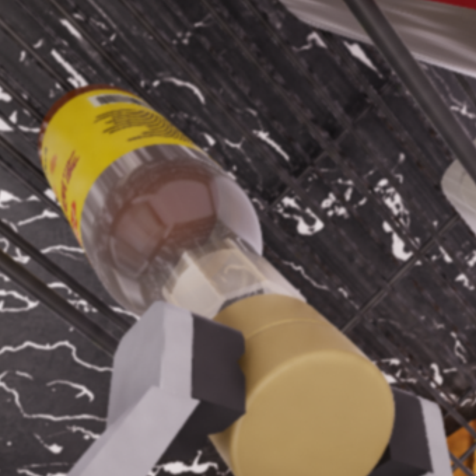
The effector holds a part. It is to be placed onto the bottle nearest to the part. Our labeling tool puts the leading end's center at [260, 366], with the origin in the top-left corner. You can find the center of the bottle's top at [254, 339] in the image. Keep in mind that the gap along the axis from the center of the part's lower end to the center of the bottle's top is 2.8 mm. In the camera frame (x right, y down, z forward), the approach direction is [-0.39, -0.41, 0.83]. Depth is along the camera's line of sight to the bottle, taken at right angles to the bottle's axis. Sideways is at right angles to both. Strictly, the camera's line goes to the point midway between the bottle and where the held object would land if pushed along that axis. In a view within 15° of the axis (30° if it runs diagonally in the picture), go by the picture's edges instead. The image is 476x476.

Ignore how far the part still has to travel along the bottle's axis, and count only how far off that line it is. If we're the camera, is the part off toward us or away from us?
away from us

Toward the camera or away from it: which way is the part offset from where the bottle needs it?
Away

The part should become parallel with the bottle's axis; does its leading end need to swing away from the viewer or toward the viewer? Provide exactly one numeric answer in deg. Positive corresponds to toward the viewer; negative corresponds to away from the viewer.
+3

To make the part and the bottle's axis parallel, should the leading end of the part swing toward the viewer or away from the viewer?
Toward

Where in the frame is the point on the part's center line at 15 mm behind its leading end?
[290, 403]

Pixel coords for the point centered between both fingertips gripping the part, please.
[285, 364]

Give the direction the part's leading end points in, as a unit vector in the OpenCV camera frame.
[-0.39, -0.36, 0.85]

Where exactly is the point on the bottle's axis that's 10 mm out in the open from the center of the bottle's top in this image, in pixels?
[274, 364]

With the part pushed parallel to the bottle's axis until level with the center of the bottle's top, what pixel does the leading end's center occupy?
[255, 359]
